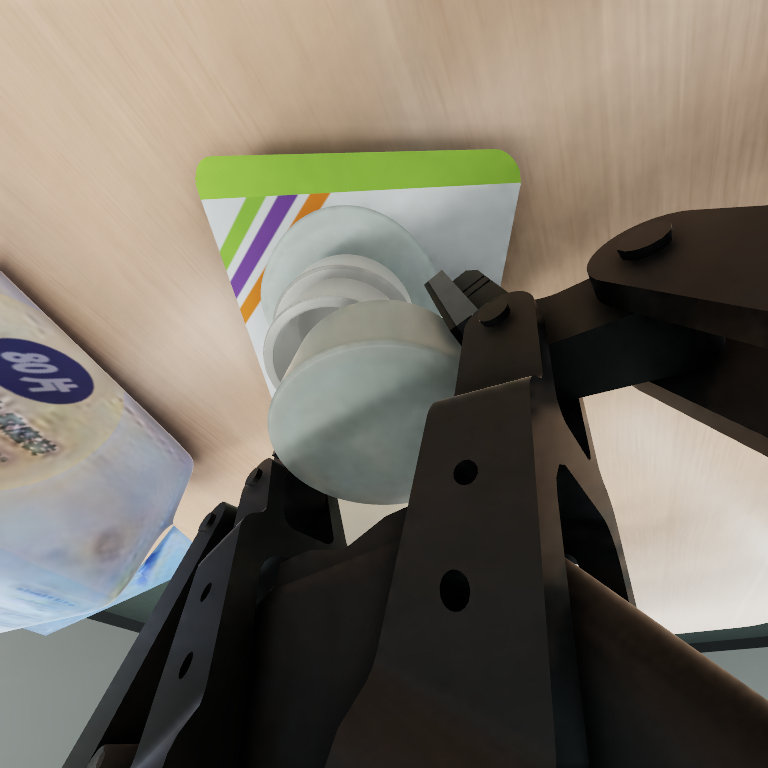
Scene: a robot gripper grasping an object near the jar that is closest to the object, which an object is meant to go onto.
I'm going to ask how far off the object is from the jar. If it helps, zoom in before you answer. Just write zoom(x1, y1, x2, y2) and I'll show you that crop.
zoom(110, 170, 530, 590)
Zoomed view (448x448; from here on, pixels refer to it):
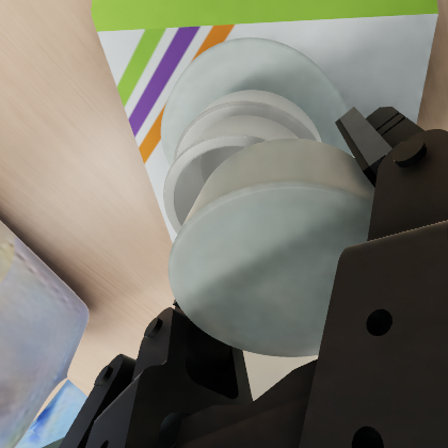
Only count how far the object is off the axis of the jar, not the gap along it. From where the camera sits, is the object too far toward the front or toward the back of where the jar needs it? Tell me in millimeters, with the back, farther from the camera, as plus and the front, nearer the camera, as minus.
+2.3 mm
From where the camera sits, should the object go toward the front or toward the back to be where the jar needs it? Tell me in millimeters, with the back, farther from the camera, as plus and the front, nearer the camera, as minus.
-2.3 mm
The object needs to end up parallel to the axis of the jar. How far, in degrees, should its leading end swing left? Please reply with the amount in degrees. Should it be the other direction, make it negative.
-1
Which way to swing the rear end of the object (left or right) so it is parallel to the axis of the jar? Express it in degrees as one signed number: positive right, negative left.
-1
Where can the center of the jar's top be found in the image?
[242, 212]
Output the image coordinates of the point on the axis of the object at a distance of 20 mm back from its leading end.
[291, 282]
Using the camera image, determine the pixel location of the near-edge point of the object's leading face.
[311, 139]
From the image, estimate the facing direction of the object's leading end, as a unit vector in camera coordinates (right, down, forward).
[0.00, -0.58, 0.81]
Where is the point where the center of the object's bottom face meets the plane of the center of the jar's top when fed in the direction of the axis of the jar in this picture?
[291, 227]
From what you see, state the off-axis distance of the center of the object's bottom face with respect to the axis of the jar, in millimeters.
14.6 mm
